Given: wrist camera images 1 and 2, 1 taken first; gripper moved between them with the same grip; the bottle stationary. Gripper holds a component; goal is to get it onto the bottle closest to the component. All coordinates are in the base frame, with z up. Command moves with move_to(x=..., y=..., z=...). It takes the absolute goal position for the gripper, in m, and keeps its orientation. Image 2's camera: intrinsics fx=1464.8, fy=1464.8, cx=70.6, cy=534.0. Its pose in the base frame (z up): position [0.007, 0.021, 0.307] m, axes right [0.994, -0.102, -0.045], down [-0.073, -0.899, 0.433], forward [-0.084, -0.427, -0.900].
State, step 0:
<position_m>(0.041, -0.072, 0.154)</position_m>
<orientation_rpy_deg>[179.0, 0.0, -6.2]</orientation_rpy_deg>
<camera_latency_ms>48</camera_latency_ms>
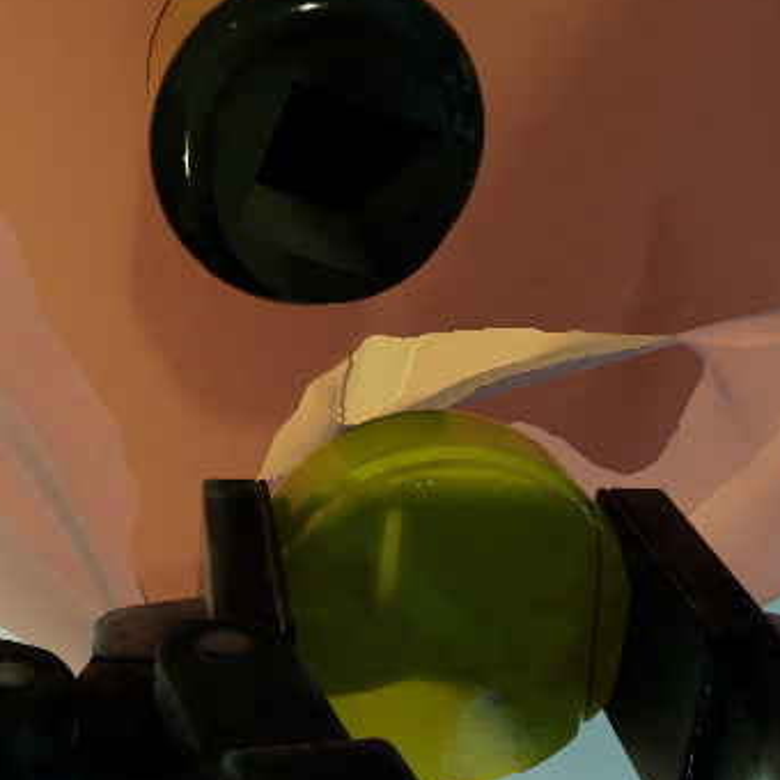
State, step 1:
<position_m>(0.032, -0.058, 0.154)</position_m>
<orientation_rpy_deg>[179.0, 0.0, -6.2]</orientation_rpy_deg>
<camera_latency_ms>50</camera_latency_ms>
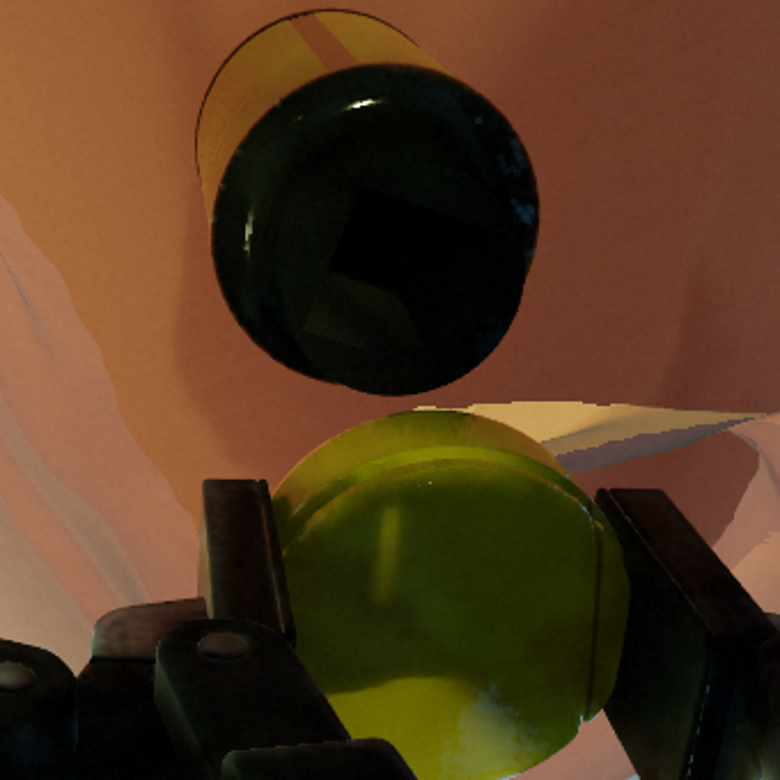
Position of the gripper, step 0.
(0.041, -0.072, 0.154)

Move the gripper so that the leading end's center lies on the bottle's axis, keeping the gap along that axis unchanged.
move_to(x=0.037, y=-0.037, z=0.154)

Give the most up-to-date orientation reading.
[179.0, 0.0, -6.2]
